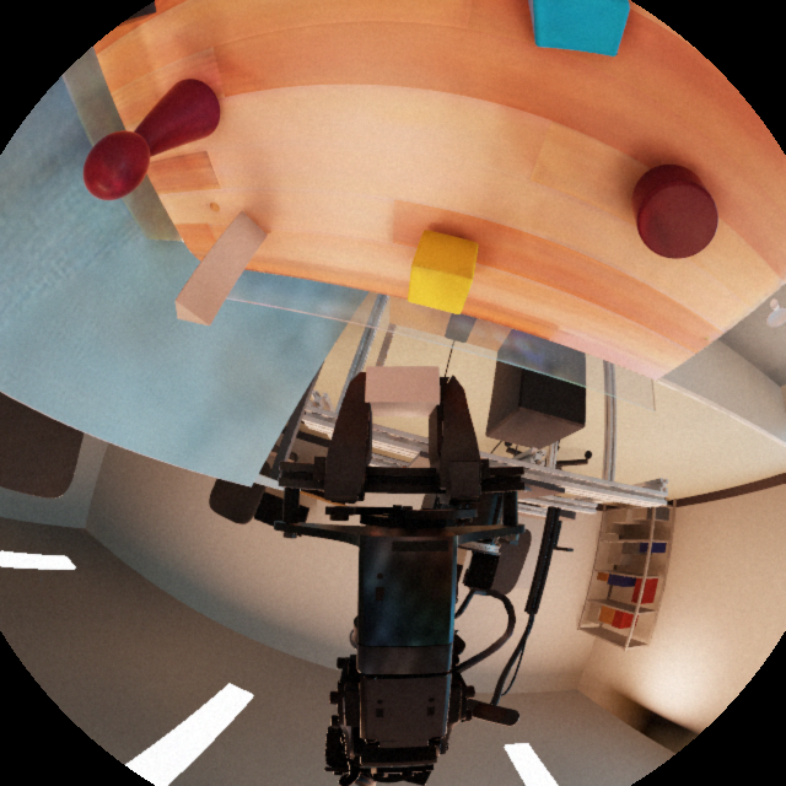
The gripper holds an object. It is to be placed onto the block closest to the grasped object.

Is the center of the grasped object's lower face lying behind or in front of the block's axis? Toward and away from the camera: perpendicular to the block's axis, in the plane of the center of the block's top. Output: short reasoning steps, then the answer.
Leading end at (404,377), block at (437,291)
Gap along the axis ≈ 48.5 mm
Pushed straight on, it lands at (427,294)
Its miss has a component of 5.6 px away from the viewer
Scale that way ≈ 1.27 px/mm
Offset = 5.6 / 1.27 = 4.4 mm
=> behind
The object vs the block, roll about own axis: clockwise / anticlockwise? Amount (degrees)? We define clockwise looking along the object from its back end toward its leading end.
5° anticlockwise
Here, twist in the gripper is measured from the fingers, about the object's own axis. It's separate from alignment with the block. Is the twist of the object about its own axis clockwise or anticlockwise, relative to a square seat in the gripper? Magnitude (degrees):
6° anticlockwise
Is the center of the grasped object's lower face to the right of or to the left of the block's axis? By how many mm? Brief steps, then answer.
Leading end at (404,377), block at (437,291)
Gap along the axis ≈ 48.5 mm
Pushed straight on, it lands at (427,294)
Its miss has a component of 9.3 px to the left
Scale that way ≈ 1.99 px/mm
Offset = 9.3 / 1.99 = 4.7 mm
=> 4.7 mm left
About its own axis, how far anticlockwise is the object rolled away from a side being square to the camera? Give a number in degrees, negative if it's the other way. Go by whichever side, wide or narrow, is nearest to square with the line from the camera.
2
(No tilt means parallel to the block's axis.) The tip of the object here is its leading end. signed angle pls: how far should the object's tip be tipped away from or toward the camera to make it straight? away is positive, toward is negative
+6°
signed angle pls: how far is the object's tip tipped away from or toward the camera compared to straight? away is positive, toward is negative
-6°
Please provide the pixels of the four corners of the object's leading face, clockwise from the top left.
(366,366), (439,366), (435,387), (375,387)
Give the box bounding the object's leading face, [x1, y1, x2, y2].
[366, 366, 439, 387]
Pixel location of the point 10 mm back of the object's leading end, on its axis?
(403,400)
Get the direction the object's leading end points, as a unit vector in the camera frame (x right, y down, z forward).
[0.02, -0.96, 0.27]
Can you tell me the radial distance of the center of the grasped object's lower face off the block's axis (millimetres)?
6.4
